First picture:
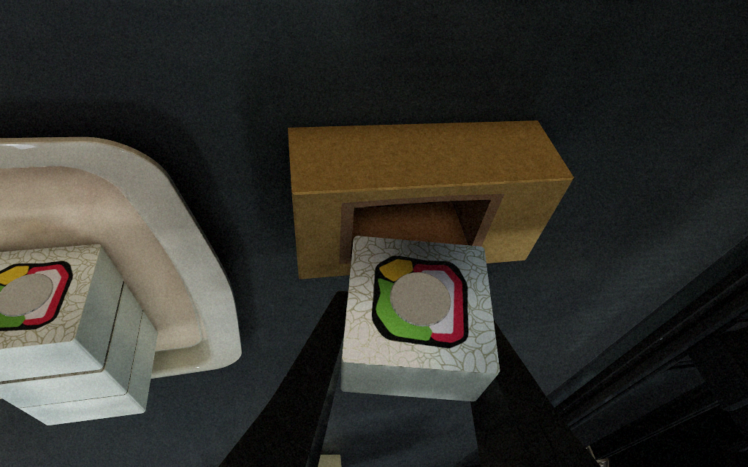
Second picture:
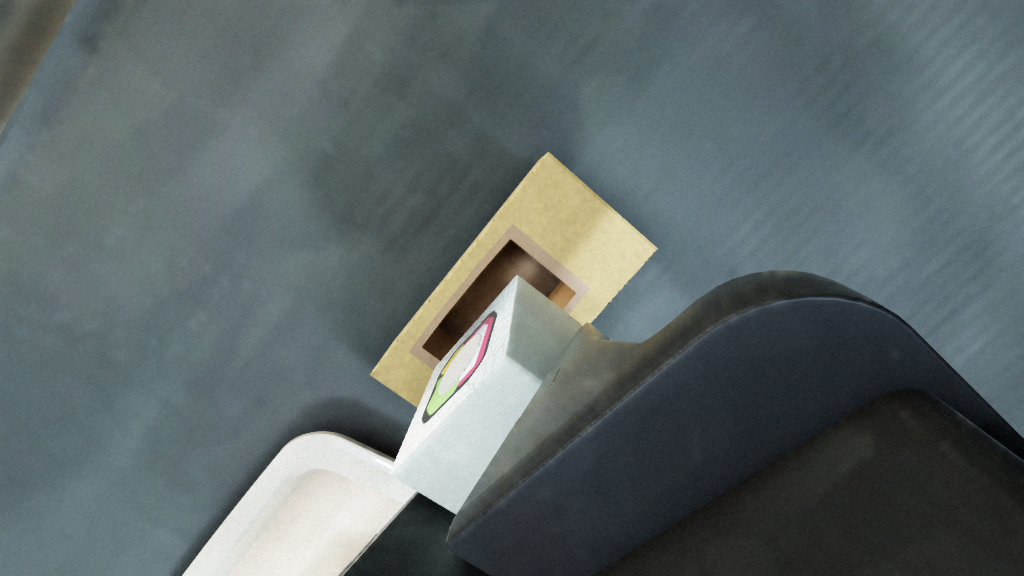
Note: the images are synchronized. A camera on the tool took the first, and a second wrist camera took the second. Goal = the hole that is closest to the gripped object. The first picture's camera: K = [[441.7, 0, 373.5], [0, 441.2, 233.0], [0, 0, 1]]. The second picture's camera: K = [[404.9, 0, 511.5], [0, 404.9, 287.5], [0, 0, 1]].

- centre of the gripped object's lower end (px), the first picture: (414, 261)
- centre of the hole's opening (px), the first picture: (417, 230)
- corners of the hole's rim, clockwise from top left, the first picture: (354, 206), (491, 198), (470, 250), (350, 260)
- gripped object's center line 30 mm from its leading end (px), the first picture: (414, 355)
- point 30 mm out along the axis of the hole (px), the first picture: (442, 316)
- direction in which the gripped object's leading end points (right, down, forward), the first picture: [0.05, -0.79, 0.61]
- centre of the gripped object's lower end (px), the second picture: (505, 346)
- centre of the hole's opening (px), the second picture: (498, 320)
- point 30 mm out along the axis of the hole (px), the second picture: (497, 363)
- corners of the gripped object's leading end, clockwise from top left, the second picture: (517, 273), (581, 322), (493, 407), (434, 367)
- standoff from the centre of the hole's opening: 0.0085 m
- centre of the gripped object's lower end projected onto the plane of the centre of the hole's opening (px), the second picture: (504, 335)
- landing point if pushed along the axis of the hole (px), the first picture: (408, 239)
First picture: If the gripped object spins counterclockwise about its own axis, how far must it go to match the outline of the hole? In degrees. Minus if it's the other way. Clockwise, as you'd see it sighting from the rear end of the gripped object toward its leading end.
-1
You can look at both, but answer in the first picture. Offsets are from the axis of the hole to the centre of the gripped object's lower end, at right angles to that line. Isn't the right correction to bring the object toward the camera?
Yes
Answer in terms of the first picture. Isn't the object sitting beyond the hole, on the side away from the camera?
Yes
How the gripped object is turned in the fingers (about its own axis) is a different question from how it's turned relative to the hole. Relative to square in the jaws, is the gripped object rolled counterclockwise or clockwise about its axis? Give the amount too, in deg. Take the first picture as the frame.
0°
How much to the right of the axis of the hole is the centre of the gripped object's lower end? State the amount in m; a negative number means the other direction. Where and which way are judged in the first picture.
-0.0036
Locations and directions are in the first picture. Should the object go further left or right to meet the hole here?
right
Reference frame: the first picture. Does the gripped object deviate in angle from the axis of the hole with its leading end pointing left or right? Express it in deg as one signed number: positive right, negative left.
+12
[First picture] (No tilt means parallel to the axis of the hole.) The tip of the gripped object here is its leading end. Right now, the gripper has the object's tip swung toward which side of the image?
Right
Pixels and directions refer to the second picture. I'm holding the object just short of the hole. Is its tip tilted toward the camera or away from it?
Toward the camera.
